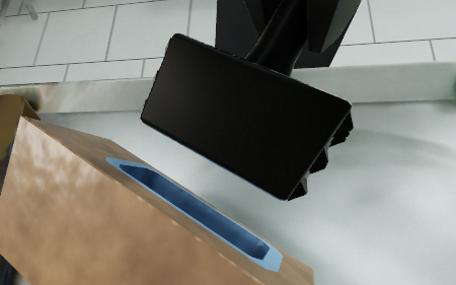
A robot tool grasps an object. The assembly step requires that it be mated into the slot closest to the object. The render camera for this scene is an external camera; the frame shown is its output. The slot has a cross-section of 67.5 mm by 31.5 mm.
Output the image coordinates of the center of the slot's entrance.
[194, 206]
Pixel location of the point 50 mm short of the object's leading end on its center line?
[299, 9]
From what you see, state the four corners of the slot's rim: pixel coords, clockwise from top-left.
[112, 163], [151, 168], [271, 246], [260, 263]
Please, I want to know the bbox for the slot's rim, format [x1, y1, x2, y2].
[112, 163, 271, 263]
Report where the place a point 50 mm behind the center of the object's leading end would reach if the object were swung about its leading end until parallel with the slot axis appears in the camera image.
[302, 11]
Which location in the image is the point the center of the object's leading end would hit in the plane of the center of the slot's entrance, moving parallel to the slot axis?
[191, 205]
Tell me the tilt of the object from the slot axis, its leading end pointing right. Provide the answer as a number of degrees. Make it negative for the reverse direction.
+1
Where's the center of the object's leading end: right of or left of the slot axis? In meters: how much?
left, 0.0013 m
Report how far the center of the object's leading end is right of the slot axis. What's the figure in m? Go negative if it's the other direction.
-0.0013
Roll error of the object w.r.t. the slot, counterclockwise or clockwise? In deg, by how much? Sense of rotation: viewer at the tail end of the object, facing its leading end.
clockwise, 1°
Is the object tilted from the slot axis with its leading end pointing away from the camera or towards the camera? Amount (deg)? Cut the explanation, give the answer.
away, 1°
